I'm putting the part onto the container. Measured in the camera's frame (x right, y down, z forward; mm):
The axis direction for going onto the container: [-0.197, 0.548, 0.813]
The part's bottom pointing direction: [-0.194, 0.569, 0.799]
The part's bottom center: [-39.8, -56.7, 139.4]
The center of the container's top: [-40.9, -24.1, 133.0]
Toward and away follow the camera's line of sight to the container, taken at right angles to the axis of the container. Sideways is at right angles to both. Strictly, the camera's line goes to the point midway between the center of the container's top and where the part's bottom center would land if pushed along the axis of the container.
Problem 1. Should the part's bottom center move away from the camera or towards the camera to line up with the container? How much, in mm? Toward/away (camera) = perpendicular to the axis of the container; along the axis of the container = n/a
30.3 mm towards

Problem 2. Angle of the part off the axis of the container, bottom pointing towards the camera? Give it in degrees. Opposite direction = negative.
1.5

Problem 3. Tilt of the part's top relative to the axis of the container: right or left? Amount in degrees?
0.2 degrees right

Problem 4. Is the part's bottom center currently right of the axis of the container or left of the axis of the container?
right
